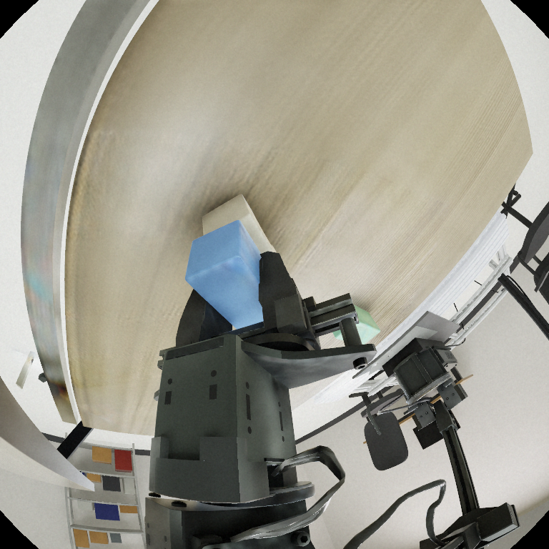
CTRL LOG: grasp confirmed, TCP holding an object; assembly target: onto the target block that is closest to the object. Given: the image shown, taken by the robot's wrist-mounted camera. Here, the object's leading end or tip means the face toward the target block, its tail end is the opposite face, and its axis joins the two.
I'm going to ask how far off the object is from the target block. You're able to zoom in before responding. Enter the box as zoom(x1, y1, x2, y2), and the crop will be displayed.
zoom(130, 150, 330, 350)
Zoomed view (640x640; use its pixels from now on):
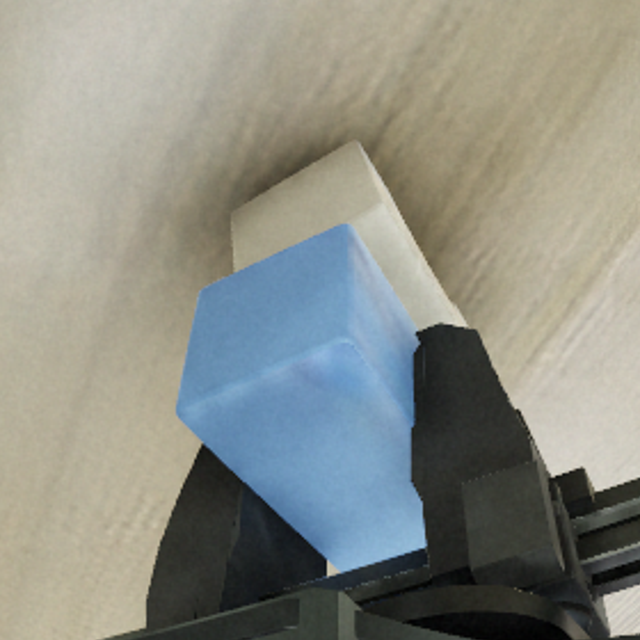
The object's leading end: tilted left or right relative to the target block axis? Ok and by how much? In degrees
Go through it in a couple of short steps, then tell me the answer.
Leading end at (358, 373)
20 mm back along its center line: (361, 460)
If it were straight, that would be at (380, 450)
The difference has a component of 21.6 px left
At about 6.18 px/mm, that's 21.6 / 6.18 = 3.5 mm
Its tail end leans asin(3.5 / 20) = 10° that way, so its leading end points right
So: Right, 10°
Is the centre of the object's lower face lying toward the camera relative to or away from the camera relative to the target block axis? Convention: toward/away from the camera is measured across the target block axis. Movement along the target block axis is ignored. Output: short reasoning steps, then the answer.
Leading end at (358, 373), target block at (392, 366)
Gap along the axis ≈ 4.4 mm
Pushed straight on, it lands at (354, 359)
Its miss has a component of 18.3 px toward the camera
Scale that way ≈ 4.18 px/mm
Offset = 18.3 / 4.18 = 4.4 mm
So: Toward
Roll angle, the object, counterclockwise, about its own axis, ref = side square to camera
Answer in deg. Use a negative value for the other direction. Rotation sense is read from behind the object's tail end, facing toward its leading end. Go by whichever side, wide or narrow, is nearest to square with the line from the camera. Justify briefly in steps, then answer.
Across its leading end, its midline runs from (290, 401) to (431, 345)
Square to the camera, that would run from (279, 376) to (437, 371)
So it's rolled about 27° counterclockwise
So: 27
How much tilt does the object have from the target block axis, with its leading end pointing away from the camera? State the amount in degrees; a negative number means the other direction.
-3
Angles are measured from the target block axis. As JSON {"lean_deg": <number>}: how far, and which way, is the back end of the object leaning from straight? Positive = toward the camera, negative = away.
{"lean_deg": -3}
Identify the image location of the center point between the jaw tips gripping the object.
(365, 405)
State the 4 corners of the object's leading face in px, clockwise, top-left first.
(195, 288), (349, 216), (492, 443), (366, 488)
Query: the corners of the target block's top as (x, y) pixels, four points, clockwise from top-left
(233, 291), (386, 202), (519, 426), (397, 490)
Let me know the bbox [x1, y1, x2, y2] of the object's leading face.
[195, 216, 492, 488]
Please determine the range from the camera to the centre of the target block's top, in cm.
14.9 cm
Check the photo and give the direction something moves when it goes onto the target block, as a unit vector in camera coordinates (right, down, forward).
[-0.27, -0.64, 0.72]
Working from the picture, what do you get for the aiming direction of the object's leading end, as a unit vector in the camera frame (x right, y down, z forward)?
[-0.11, -0.72, 0.69]
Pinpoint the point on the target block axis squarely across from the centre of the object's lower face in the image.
(397, 381)
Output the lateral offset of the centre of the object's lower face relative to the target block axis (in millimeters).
7.7 mm
